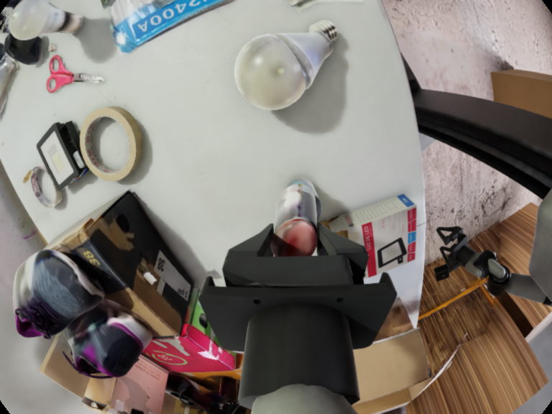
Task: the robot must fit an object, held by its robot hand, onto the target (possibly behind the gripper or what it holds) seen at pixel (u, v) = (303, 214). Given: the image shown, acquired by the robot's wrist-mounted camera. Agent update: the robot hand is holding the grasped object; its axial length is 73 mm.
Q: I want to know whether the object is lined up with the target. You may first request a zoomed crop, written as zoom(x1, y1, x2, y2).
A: zoom(220, 150, 370, 300)
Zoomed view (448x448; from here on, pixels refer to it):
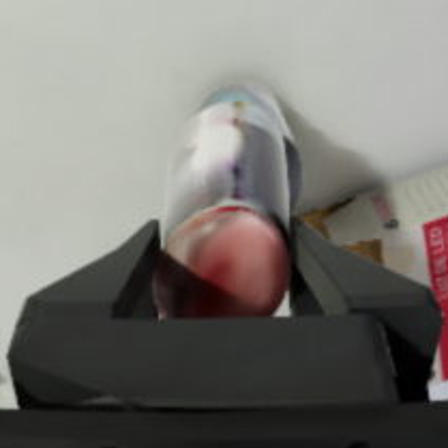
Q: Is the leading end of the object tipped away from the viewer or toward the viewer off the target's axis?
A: Away
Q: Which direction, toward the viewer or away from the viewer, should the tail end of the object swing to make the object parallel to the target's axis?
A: Away
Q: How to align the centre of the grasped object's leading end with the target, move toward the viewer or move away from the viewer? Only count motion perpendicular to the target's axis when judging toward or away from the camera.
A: Away
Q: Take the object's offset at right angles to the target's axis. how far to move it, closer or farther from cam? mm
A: farther, 14 mm
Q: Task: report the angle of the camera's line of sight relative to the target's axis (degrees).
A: 32°
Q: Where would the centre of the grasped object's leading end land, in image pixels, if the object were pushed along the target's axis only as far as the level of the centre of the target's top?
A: (225, 162)
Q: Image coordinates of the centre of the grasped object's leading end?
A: (226, 166)
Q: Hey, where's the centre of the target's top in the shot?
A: (249, 191)
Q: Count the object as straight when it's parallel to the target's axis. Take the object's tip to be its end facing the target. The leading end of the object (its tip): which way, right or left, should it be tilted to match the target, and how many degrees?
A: Left, 5°
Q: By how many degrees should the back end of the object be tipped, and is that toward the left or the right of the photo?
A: 5°, toward the right.
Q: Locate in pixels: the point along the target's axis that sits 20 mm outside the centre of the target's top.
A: (257, 221)
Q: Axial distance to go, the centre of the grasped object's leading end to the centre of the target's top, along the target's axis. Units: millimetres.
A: 3 mm
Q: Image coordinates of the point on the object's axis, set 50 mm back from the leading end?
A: (226, 246)
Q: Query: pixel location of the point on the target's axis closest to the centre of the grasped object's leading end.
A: (250, 195)
